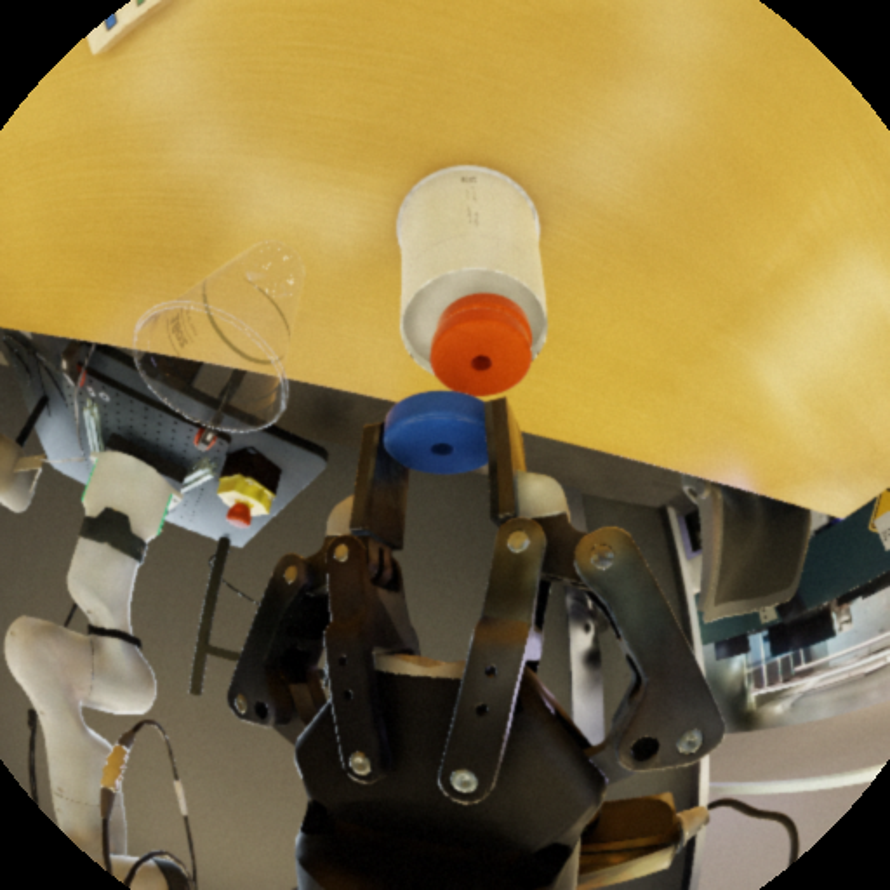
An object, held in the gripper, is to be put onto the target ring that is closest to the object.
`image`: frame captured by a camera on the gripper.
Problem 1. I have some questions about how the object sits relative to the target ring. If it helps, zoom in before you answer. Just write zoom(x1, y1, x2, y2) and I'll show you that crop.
zoom(330, 200, 630, 500)
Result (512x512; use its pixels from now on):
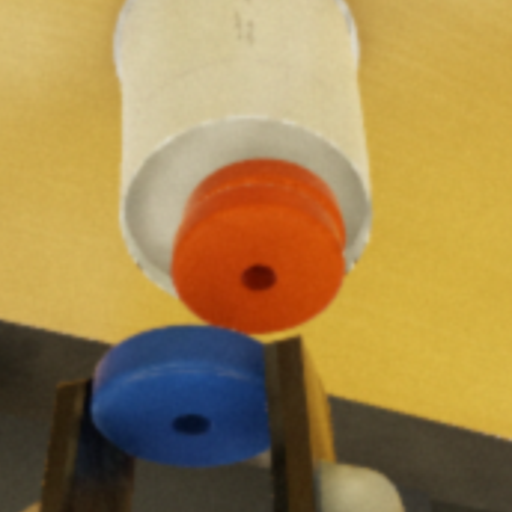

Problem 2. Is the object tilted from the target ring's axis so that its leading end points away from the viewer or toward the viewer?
Toward

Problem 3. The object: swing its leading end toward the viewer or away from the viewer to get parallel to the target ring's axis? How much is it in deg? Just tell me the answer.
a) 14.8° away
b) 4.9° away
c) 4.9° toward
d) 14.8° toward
b

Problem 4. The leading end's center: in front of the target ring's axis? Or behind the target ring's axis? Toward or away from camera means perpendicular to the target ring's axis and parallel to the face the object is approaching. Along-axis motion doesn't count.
Behind

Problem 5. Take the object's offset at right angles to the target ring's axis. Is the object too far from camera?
Yes

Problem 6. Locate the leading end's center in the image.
(193, 381)

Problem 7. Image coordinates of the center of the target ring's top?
(258, 279)

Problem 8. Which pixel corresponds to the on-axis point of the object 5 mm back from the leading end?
(192, 403)

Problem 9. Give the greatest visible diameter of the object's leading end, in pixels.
195

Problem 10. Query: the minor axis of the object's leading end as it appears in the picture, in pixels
109

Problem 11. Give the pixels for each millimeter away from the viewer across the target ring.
3.4

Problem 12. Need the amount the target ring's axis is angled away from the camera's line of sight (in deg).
42.5

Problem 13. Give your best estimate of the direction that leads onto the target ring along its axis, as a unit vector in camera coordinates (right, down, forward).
[0.02, -0.82, 0.58]

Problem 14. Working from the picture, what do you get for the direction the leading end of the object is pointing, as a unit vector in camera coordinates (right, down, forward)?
[0.02, -0.86, 0.51]

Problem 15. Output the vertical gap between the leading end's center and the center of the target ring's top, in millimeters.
25

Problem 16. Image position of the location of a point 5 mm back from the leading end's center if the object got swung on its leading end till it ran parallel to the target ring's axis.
(192, 401)

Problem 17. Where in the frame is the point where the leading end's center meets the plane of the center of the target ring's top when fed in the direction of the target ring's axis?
(196, 290)

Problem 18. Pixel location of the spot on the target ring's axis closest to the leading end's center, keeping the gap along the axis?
(263, 369)

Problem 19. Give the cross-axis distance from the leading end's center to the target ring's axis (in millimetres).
14
